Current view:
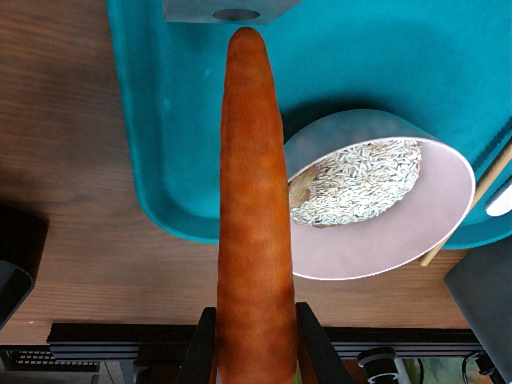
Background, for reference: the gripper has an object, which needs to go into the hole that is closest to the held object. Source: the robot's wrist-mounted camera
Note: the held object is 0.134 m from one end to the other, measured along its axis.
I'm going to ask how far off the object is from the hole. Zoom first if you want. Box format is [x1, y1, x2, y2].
[90, 0, 340, 250]
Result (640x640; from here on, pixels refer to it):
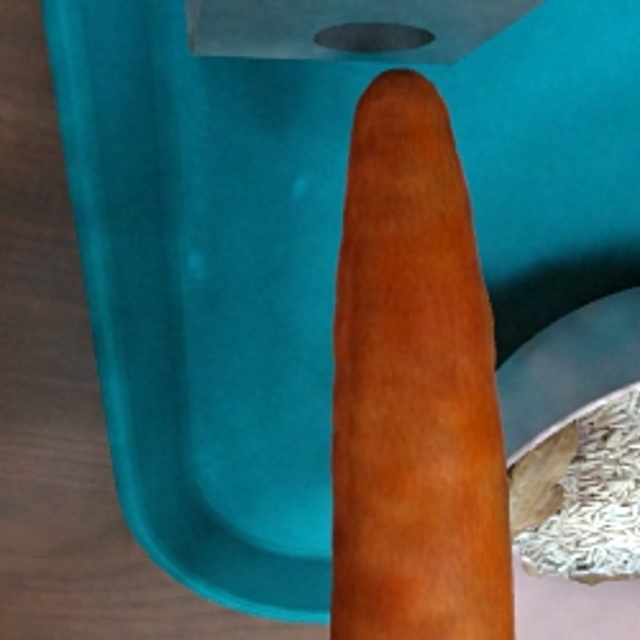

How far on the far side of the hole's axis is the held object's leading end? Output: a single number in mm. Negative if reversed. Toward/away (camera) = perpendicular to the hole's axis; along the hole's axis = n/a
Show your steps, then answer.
Leading end at (400, 65), hole at (374, 38)
Gap along the axis ≈ 3.8 mm
Pushed straight in, it lands at (398, 26)
Its miss has a component of 11.8 px toward the camera
Scale that way ≈ 2.46 px/mm
Offset = 11.8 / 2.46 = 4.8 mm
=> -4.8
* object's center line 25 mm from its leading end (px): (407, 304)
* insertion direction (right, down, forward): [-0.03, -0.96, -0.27]
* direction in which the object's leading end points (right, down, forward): [-0.03, -0.96, -0.27]
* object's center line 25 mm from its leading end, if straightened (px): (408, 304)
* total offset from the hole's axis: 5.5 mm
